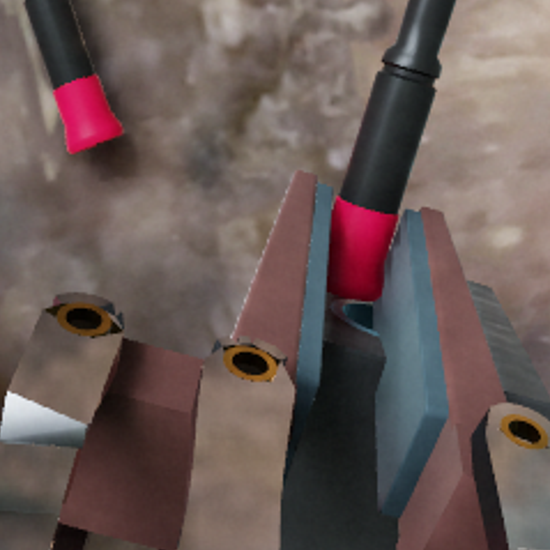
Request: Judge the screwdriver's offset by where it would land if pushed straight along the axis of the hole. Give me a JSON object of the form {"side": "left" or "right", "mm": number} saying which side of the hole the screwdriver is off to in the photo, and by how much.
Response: {"side": "left", "mm": 10.7}

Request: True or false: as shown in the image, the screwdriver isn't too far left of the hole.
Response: False

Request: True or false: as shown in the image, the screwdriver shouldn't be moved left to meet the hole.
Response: True
